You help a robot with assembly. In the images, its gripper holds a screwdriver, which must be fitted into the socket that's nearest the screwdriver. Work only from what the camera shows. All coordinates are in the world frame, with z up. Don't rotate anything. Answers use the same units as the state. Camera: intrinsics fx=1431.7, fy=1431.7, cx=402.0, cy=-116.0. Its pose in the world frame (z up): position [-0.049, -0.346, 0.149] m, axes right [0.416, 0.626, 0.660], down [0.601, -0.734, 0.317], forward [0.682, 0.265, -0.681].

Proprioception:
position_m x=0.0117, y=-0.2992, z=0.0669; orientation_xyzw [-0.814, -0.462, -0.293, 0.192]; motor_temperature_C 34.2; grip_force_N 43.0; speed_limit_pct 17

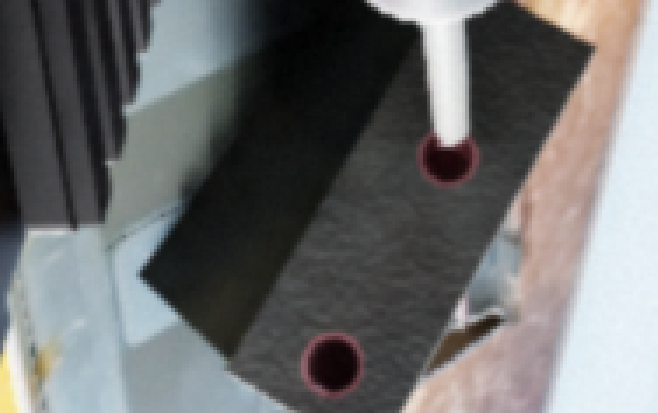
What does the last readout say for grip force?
43.0 N
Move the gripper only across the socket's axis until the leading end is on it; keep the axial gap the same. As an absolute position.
x=0.0122, y=-0.3013, z=0.0676
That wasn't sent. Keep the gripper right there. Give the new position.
x=0.0117, y=-0.2992, z=0.0669
